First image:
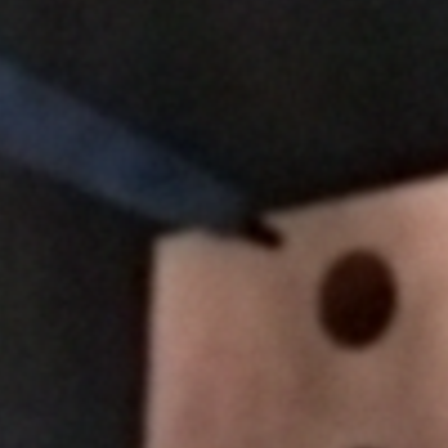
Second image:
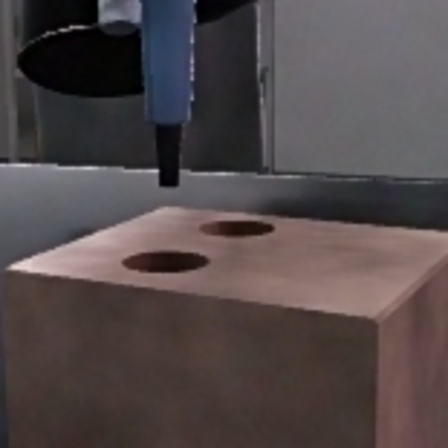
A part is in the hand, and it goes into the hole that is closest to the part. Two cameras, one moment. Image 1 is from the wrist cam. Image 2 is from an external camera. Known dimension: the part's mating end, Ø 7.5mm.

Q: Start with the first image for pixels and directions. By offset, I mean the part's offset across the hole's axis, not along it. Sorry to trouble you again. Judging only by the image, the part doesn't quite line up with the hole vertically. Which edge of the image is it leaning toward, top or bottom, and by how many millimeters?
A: Top, 1.7 mm
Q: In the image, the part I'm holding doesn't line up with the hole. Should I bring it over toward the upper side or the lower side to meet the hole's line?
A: lower
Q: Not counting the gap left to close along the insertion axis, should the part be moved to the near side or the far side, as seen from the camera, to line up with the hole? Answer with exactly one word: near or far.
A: near
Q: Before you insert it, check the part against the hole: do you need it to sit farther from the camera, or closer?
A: Closer
